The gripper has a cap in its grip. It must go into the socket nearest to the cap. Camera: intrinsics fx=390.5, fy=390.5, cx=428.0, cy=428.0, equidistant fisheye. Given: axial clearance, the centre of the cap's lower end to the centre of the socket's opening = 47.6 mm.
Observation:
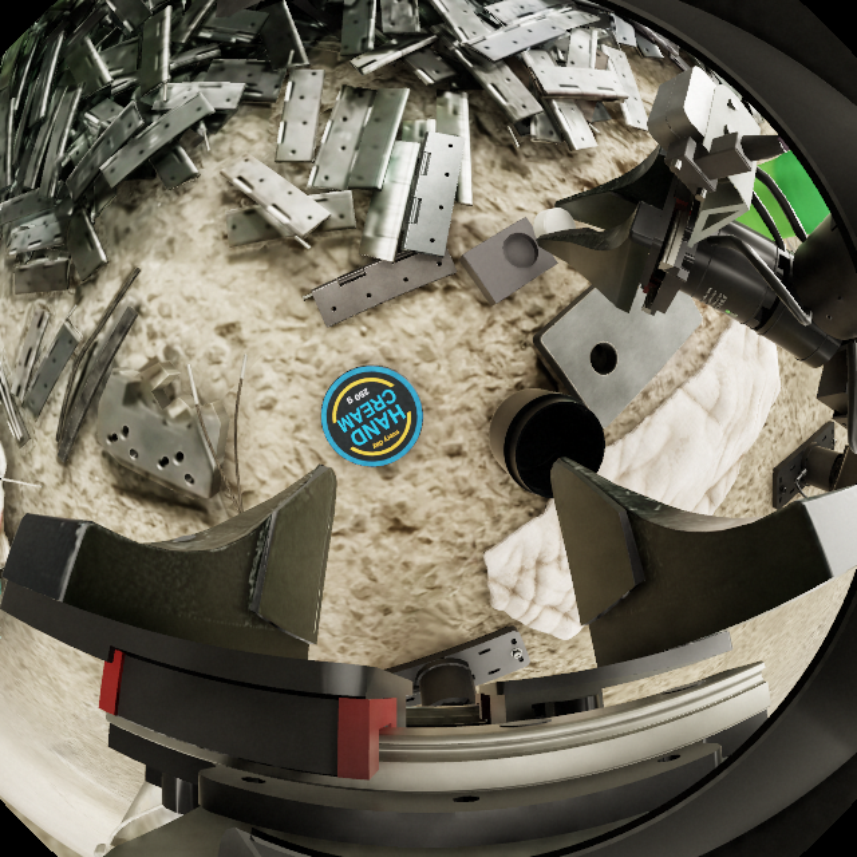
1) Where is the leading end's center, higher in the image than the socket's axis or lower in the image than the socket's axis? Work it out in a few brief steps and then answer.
Leading end at (548, 229), socket at (520, 250)
Gap along the axis ≈ 47.6 mm
Pushed straight in, it lands at (528, 244)
Its miss has a component of 6.3 px toward the top of the picture
Scale that way ≈ 1.07 px/mm
Offset = 6.3 / 1.07 = 5.9 mm
Answer: higher

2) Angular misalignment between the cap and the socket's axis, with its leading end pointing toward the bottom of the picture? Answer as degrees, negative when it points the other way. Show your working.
Leading end at (548, 229)
10 mm back along its center line: (556, 227)
If it were straight, that would be at (554, 225)
The difference has a component of 1.5 px toward the bottom of the picture
At about 1.23 px/mm, that's 1.5 / 1.23 = 1.2 mm
Its tail end leans asin(1.2 / 10) = 7° that way, so its leading end points toward the top of the picture
Answer: -7

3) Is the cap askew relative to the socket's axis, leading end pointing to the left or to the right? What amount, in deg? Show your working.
Leading end at (548, 229)
10 mm back along its center line: (556, 227)
If it were straight, that would be at (554, 225)
The difference has a component of 3.0 px to the right
At about 1.24 px/mm, that's 3.0 / 1.24 = 2.4 mm
Its tail end leans asin(2.4 / 10) = 14° that way, so its leading end points to the left
Answer: 14° left
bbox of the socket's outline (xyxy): [502, 232, 538, 267]
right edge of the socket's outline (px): (538, 251)
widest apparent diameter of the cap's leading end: 38 px
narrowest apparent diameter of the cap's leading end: 30 px
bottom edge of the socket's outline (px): (521, 268)
